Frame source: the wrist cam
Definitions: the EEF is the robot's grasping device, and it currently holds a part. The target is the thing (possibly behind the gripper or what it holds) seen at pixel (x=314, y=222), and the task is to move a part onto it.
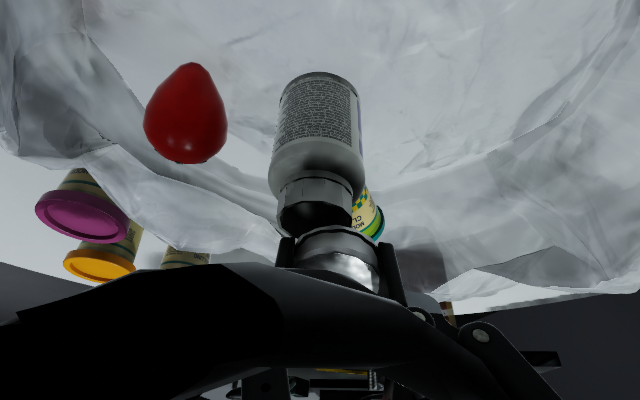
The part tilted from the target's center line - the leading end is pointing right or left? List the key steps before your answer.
Leading end at [335, 258]
10 mm back along its center line: [334, 275]
If it were straight, that would be at [335, 279]
The difference has a component of 0.6 px left
At about 2.32 px/mm, that's 0.6 / 2.32 = 0.3 mm
Its tail end leans asin(0.3 / 10) = 2° that way, so its leading end points right
Answer: Right

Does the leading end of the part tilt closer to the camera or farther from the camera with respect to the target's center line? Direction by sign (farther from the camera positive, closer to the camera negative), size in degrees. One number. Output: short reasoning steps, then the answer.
Leading end at [335, 258]
10 mm back along its center line: [334, 275]
If it were straight, that would be at [335, 279]
The difference has a component of 2.8 px closer to the camera
At about 0.96 px/mm, that's 2.8 / 0.96 = 2.9 mm
Its tail end leans asin(2.9 / 10) = 17° that way, so its leading end points farther from the camera
Answer: 17

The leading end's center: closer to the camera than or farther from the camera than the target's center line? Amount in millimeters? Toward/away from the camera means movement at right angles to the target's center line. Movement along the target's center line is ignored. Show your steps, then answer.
Leading end at [335, 258], target at [314, 222]
Gap along the axis ≈ 10.9 mm
Pushed straight on, it lands at [335, 237]
Its miss has a component of 14.1 px farther from the camera
Scale that way ≈ 1.15 px/mm
Offset = 14.1 / 1.15 = 12.3 mm
Answer: 12.3 mm farther
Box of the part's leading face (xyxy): [291, 224, 379, 286]
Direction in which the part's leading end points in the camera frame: [0.06, -0.60, 0.80]
